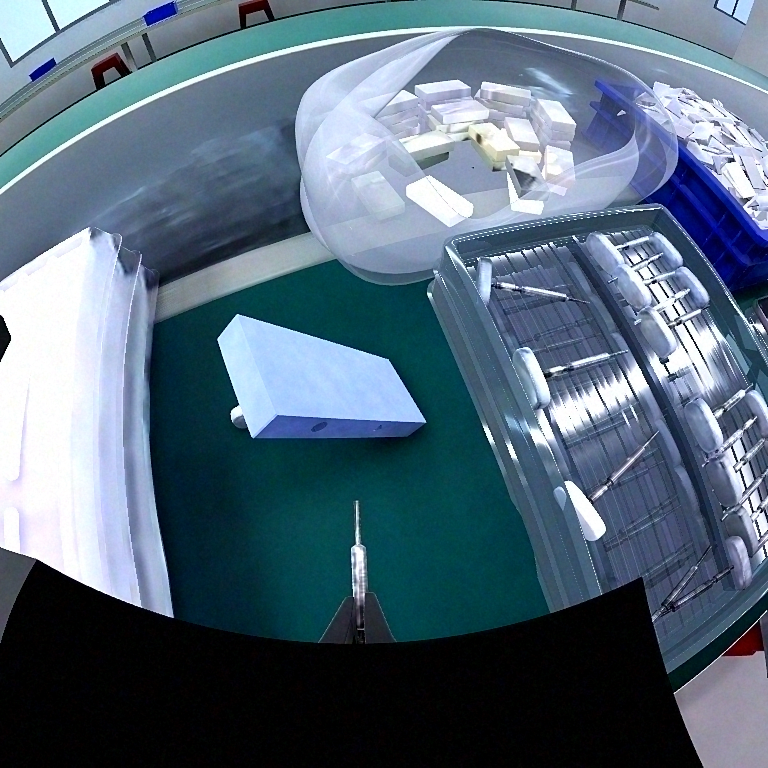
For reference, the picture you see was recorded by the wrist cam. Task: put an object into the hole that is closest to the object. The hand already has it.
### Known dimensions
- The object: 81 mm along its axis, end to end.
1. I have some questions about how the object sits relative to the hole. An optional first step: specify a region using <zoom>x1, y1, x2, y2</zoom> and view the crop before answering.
<zoom>260, 410, 450, 600</zoom>
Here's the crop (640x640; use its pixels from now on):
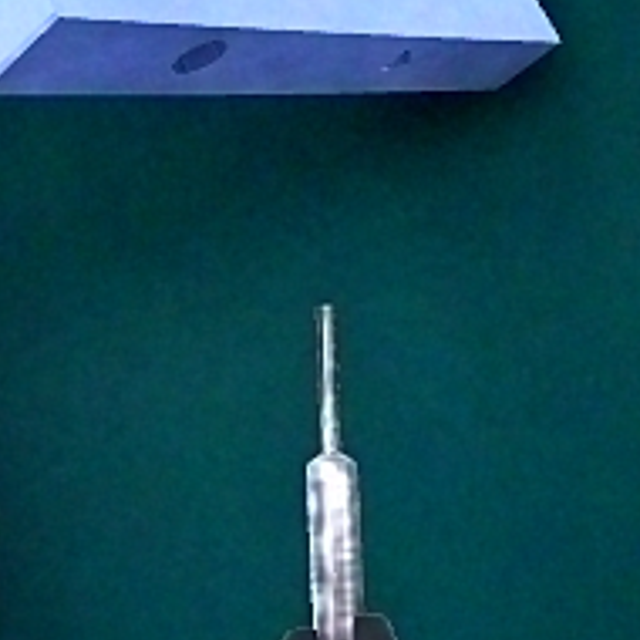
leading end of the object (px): [325, 303]
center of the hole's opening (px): [200, 57]
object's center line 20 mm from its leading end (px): [332, 472]
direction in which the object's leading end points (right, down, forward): [-0.06, -0.89, 0.46]
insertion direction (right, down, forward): [-0.47, -0.80, 0.38]
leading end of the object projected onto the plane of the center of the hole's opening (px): [201, 56]
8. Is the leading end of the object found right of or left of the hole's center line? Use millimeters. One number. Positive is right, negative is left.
0.2
